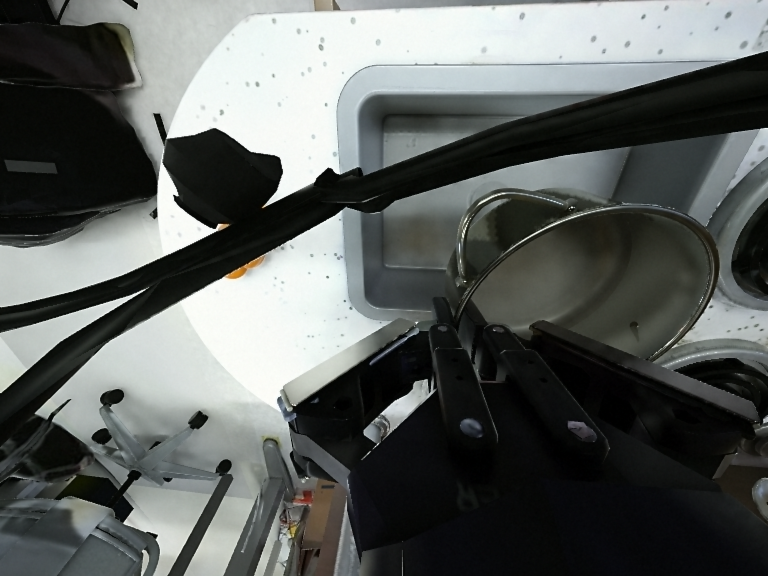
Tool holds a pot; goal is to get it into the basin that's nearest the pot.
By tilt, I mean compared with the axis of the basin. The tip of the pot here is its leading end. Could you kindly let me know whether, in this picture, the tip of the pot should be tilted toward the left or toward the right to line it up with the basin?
The tip should be tilted toward the right.
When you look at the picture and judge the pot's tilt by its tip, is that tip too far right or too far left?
The tip is too far left.
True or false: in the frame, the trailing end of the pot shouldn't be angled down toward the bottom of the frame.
True
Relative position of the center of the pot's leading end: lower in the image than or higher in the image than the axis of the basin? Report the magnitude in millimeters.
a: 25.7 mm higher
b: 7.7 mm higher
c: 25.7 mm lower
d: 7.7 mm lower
c
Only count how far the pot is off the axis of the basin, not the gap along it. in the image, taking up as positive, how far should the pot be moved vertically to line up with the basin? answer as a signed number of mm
+25.7 mm
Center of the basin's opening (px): (514, 224)
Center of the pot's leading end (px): (524, 268)
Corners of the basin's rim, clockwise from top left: (355, 93), (755, 91), (632, 322), (363, 308)
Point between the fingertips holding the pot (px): (451, 311)
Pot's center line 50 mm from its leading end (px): (562, 312)
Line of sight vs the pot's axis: 40°
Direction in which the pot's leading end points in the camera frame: [-0.02, -0.55, 0.83]
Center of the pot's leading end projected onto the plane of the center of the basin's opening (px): (516, 257)
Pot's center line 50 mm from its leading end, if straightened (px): (555, 306)
